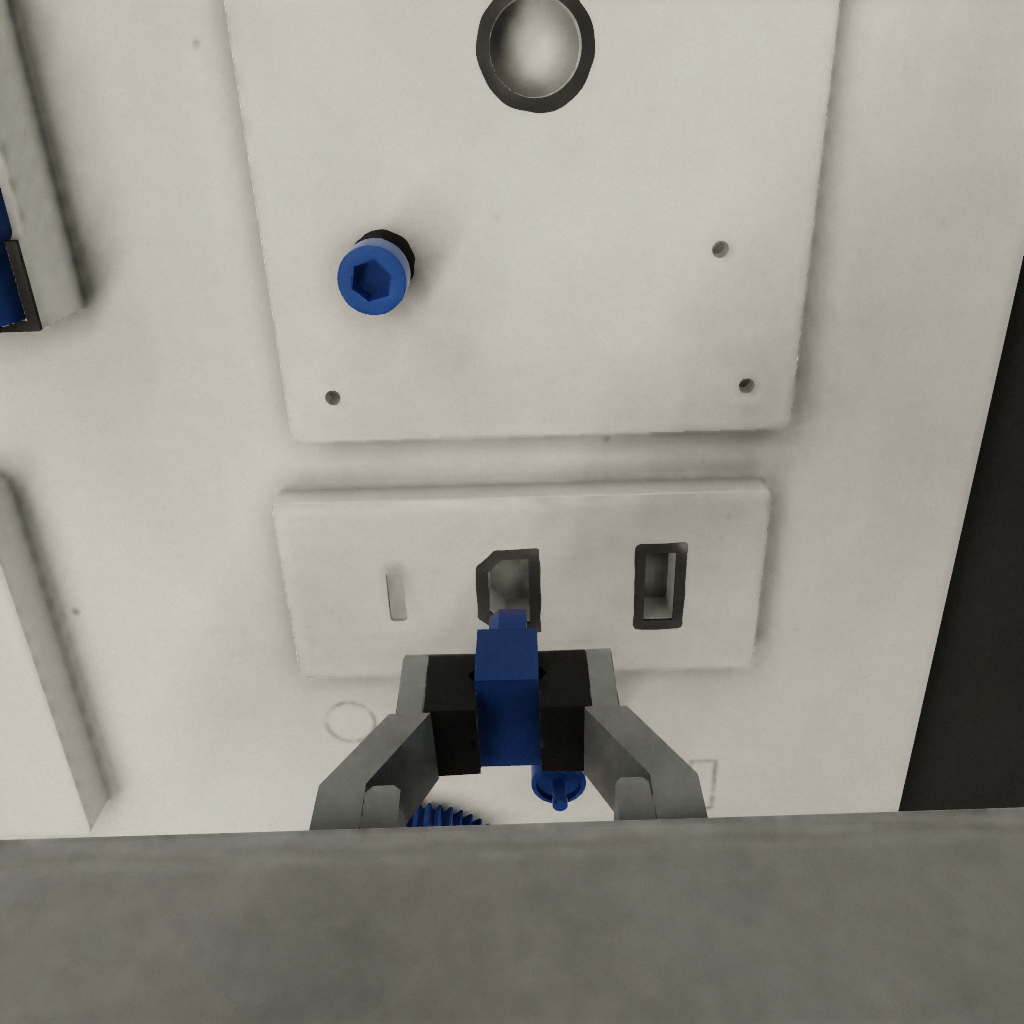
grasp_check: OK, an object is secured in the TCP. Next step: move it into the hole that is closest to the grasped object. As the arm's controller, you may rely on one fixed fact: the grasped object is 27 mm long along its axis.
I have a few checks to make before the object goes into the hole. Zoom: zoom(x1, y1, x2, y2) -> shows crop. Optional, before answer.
zoom(330, 430, 640, 740)
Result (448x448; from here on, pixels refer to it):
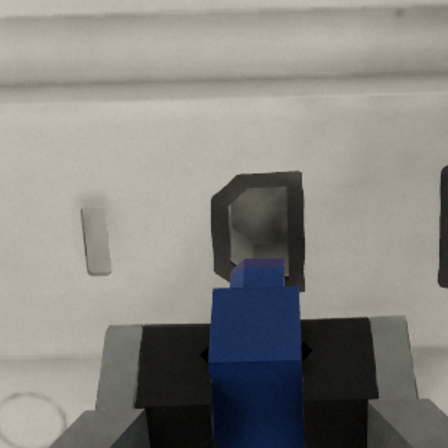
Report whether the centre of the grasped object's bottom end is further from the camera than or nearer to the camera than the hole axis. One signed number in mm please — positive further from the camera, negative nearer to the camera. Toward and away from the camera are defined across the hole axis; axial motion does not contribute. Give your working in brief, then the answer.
Leading end at (258, 305), hole at (258, 234)
Gap along the axis ≈ 25.4 mm
Pushed straight in, it lands at (258, 217)
Its miss has a component of 17.6 px nearer to the camera
Scale that way ≈ 5.06 px/mm
Offset = 17.6 / 5.06 = 3.5 mm
Answer: -3.5
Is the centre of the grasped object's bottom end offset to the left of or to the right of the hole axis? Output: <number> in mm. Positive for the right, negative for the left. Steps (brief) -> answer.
Leading end at (258, 305), hole at (258, 234)
Gap along the axis ≈ 25.4 mm
Pushed straight in, it lands at (258, 217)
Its miss has a component of 0.4 px to the right
Scale that way ≈ 5.93 px/mm
Offset = 0.4 / 5.93 = 0.1 mm
Answer: 0.1
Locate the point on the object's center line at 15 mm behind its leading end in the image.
(258, 368)
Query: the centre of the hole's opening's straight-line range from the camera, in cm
21.7 cm
